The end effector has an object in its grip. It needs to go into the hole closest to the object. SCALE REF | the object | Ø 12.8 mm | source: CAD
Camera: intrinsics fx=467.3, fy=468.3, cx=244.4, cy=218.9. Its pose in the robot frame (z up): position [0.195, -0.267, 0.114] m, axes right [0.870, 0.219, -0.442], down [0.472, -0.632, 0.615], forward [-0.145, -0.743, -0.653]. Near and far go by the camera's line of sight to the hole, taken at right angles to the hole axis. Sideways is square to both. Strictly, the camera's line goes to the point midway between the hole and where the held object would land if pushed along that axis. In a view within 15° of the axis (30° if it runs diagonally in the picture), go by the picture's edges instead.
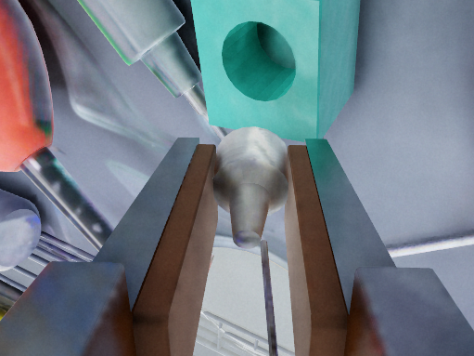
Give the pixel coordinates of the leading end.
[252, 157]
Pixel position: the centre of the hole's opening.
[257, 63]
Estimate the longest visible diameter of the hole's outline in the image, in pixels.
84 px
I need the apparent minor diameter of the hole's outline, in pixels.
69 px
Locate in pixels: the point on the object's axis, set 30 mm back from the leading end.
[242, 296]
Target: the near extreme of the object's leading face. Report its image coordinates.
[274, 132]
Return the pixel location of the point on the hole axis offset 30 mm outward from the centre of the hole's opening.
[176, 139]
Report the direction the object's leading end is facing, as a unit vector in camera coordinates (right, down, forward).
[0.06, -0.71, 0.70]
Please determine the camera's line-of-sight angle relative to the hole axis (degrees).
34 degrees
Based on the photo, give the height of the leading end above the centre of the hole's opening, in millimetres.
19.3 mm
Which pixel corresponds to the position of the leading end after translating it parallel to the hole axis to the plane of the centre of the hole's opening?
[293, 107]
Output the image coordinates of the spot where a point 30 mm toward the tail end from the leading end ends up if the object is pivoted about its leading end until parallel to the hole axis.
[157, 274]
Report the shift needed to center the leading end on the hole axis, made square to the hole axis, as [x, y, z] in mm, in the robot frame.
[-9.9, 5.5, 0.0]
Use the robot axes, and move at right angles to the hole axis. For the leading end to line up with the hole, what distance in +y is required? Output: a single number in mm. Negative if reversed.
5.5
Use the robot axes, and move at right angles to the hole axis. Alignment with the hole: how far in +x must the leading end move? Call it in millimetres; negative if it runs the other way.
-9.9
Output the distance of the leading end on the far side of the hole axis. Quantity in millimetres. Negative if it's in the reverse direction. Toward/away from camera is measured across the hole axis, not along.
1.4
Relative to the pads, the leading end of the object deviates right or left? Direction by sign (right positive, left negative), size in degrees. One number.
1
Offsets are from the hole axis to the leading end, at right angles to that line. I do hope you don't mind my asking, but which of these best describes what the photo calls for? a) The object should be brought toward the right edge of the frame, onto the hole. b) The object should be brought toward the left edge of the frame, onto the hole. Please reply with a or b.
b
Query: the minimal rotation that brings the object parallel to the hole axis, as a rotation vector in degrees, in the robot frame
[4, -23, 0]
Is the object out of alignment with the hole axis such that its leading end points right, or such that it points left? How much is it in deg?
left, 20 degrees
